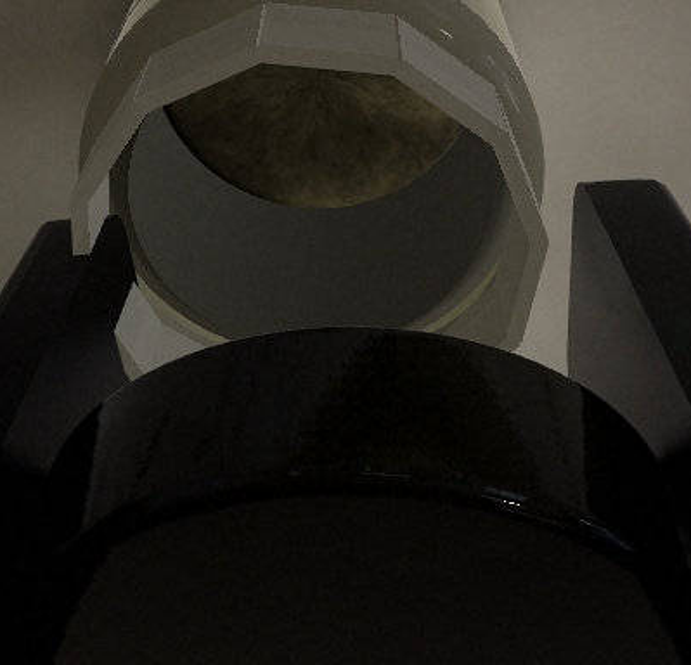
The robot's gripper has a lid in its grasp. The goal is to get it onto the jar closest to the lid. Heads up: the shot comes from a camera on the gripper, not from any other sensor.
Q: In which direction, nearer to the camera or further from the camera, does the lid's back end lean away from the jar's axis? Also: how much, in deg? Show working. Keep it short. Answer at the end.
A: If it were straight, the lid would be seen about 49° from end-on
It's seen about 55° from end-on
Its back end leans 55 - 49 = 6° further from the camera, so its leading end points nearer to the camera
So: 6° further
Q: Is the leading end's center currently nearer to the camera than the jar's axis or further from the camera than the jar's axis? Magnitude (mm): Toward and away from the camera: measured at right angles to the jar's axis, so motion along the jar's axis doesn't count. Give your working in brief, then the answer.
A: Leading end at (351, 549), jar at (304, 273)
Gap along the axis ≈ 19.2 mm
Pushed straight on, it lands at (350, 381)
Its miss has a component of 106.2 px further from the camera
Scale that way ≈ 9.54 px/mm
Offset = 106.2 / 9.54 = 11.1 mm
So: 11.1 mm further
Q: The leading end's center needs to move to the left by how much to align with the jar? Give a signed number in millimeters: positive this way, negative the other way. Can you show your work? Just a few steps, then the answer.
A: Leading end at (351, 549), jar at (304, 273)
Gap along the axis ≈ 19.2 mm
Pushed straight on, it lands at (350, 381)
Its miss has a component of 48.6 px to the right
Scale that way ≈ 11.88 px/mm
Offset = 48.6 / 11.88 = 4.1 mm
So: 4.1
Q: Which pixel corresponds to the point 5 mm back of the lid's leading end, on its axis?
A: (351, 610)
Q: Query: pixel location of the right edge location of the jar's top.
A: (544, 278)
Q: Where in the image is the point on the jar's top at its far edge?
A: (303, 448)
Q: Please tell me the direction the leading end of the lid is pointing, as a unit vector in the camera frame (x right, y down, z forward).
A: [0.05, -0.68, 0.73]
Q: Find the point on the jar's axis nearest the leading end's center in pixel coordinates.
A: (295, 434)
